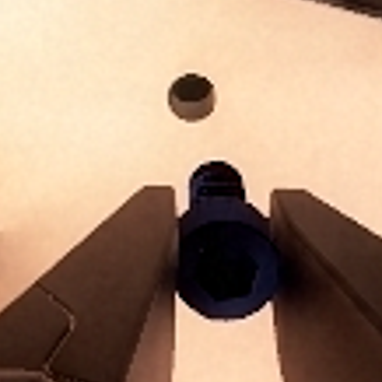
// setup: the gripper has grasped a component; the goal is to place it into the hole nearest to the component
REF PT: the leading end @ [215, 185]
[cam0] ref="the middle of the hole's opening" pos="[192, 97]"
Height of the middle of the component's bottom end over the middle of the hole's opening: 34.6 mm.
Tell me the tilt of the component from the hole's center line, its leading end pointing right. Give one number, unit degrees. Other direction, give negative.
0
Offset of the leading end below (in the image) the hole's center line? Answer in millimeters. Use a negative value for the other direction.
+4.5
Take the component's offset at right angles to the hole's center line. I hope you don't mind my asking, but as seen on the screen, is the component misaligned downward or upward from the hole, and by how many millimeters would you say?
Downward, 4.5 mm
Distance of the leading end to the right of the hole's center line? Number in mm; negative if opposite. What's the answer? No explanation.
+3.0
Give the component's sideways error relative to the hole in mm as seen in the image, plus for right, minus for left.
+3.0 mm
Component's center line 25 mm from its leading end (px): [224, 259]
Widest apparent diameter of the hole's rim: 49 px
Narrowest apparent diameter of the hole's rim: 47 px
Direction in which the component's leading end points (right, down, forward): [0.06, -0.19, 0.98]
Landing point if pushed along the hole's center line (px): [207, 121]
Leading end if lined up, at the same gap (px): [195, 155]
